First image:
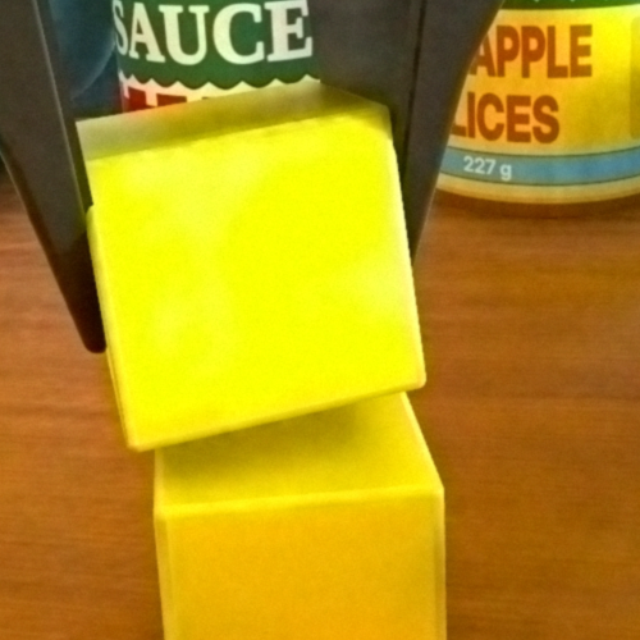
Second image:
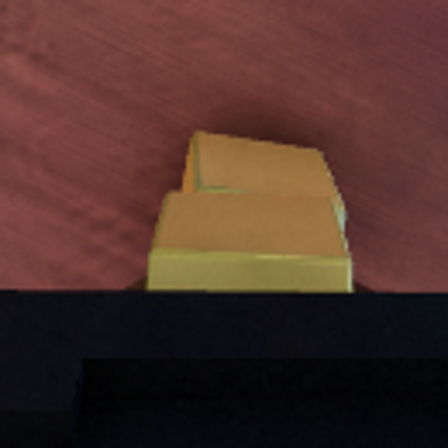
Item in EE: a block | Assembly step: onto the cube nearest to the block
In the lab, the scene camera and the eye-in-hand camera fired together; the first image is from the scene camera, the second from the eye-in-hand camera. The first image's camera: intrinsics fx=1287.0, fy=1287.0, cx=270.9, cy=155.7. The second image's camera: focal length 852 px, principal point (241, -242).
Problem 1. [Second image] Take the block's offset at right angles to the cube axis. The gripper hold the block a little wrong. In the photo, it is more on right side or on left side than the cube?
Left side

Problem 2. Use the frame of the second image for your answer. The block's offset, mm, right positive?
-2 mm

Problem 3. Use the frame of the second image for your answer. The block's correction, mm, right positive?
2 mm

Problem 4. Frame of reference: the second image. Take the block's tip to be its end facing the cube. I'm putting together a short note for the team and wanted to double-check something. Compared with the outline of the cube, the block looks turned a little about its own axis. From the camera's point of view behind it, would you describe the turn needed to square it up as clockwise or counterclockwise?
Clockwise

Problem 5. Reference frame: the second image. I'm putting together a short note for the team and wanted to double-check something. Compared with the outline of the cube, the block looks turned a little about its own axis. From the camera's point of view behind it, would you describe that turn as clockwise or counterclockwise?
Counterclockwise

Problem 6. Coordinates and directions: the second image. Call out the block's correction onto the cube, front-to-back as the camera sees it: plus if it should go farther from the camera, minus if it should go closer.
+3 mm

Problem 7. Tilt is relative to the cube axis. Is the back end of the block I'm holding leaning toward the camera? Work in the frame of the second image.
Yes.

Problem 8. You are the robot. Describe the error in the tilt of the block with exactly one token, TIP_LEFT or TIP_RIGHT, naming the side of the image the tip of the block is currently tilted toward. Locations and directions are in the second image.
TIP_RIGHT
